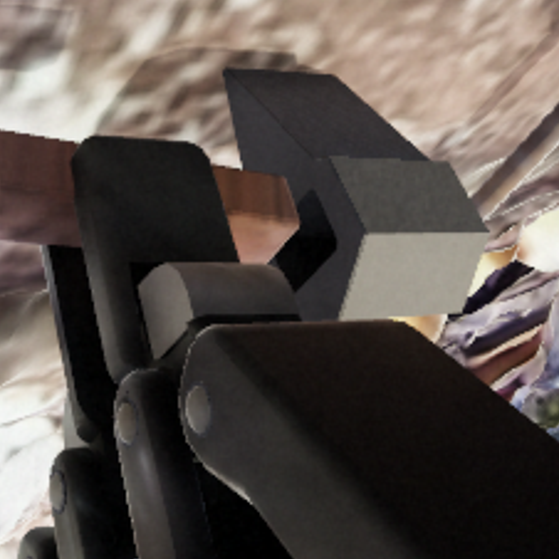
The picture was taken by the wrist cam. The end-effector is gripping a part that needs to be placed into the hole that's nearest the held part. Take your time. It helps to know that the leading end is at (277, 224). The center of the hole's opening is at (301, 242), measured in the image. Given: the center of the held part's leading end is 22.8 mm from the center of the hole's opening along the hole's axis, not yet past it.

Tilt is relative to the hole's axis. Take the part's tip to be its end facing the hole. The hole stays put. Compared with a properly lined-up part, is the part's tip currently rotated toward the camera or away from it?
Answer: The tip is rotated 4° toward the camera.

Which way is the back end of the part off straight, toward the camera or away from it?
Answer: Away from the camera, by 4°.

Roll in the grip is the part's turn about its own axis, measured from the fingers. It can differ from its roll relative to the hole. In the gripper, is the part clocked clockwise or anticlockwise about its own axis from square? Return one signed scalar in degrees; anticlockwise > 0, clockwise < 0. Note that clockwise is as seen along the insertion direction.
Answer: 0

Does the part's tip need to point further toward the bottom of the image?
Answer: No

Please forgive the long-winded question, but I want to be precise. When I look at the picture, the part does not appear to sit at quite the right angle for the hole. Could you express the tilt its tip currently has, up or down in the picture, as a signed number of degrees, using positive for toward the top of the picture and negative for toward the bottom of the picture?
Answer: -6°

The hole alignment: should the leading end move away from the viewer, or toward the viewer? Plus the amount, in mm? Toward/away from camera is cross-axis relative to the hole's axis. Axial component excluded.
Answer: Away, 21.3 mm

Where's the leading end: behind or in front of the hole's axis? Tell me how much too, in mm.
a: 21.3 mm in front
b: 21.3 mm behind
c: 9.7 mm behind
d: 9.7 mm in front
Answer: a

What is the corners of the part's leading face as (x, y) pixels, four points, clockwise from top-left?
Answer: (291, 176), (306, 225), (263, 270), (250, 222)

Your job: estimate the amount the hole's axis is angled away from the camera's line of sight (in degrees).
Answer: 51 deg

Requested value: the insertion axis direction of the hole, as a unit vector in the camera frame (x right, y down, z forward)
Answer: [0.84, 0.01, 0.54]

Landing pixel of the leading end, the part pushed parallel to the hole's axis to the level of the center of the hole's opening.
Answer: (375, 223)
